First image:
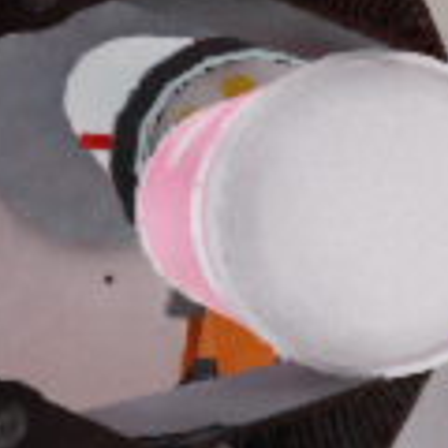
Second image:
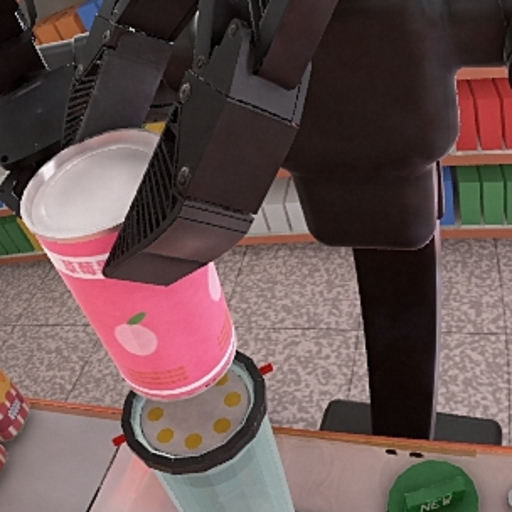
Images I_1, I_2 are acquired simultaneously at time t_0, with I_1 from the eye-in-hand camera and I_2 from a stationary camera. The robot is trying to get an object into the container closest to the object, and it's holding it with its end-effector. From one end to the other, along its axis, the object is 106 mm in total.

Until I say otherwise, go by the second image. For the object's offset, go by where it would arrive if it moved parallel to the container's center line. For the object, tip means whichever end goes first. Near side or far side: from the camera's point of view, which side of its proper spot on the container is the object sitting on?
Far side
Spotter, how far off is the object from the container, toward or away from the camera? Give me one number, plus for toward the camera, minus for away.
-10.2 mm
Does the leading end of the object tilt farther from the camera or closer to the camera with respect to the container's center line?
Farther
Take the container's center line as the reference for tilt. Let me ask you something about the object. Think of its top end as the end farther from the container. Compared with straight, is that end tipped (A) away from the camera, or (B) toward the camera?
B
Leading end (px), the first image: (266, 205)
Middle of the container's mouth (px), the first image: (266, 160)
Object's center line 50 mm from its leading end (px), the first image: (314, 208)
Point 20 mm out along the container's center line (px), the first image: (282, 167)
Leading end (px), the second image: (176, 347)
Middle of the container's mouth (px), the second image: (190, 401)
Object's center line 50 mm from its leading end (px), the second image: (145, 279)
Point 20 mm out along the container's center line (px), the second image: (179, 376)
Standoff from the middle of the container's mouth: 28.9 mm
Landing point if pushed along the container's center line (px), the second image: (193, 383)
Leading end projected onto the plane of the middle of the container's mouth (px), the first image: (244, 191)
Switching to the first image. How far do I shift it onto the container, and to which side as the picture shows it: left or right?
7.0 mm to the right
